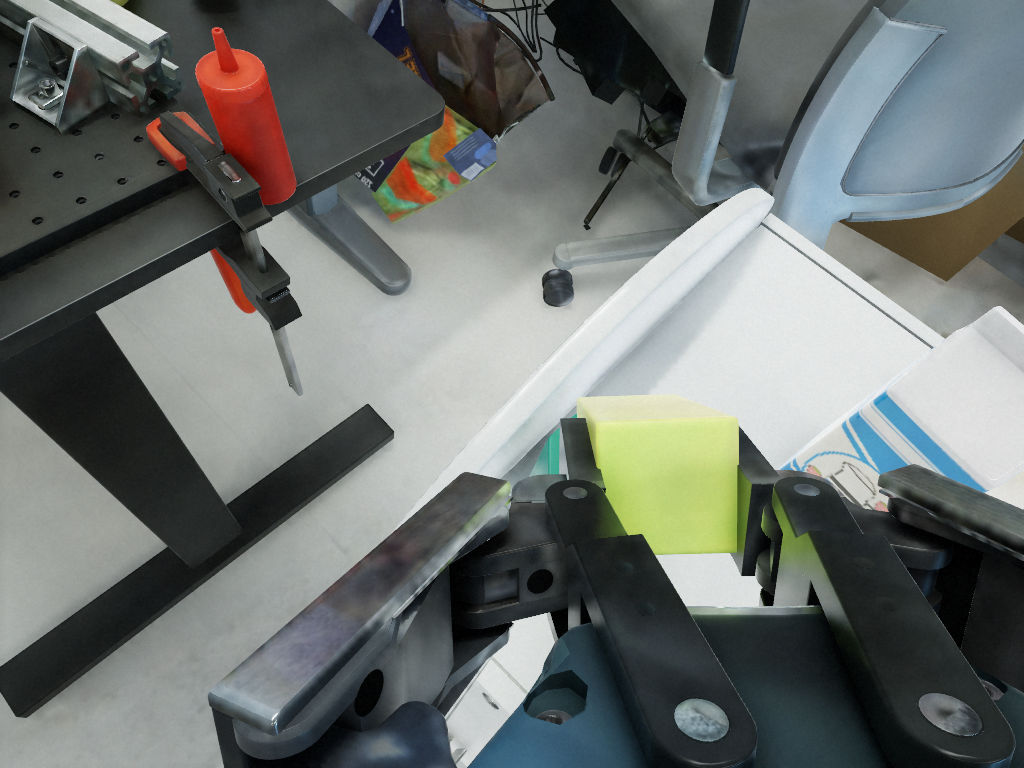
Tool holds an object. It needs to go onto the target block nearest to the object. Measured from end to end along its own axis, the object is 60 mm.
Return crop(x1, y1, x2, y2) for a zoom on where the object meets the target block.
crop(380, 200, 810, 630)
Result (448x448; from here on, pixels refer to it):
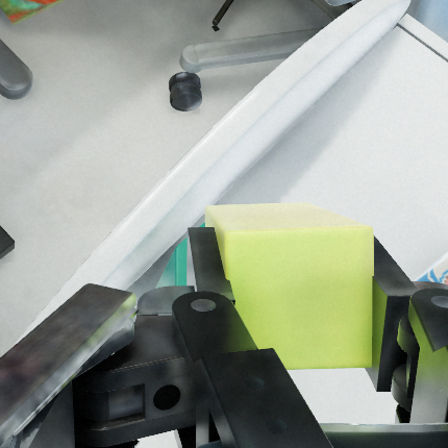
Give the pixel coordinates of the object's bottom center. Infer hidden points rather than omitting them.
(257, 253)
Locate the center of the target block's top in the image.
(236, 274)
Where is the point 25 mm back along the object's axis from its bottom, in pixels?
(272, 269)
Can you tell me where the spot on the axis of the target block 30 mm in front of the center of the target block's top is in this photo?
(267, 232)
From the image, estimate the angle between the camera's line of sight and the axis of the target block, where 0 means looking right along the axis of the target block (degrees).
28
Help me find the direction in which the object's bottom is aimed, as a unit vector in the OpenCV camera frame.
[0.03, -0.07, 1.00]
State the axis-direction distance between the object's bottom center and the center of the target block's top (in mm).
16
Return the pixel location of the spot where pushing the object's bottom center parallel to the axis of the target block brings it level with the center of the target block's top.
(242, 274)
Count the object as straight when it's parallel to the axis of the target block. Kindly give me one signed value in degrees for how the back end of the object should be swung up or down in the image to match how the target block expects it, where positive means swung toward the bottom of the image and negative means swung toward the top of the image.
-32°
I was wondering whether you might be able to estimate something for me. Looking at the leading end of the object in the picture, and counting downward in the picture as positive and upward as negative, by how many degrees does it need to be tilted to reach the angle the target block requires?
+32°
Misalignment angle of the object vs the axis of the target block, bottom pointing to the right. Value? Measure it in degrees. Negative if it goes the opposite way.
9
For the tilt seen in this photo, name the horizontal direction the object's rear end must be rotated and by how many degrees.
Right, 9°
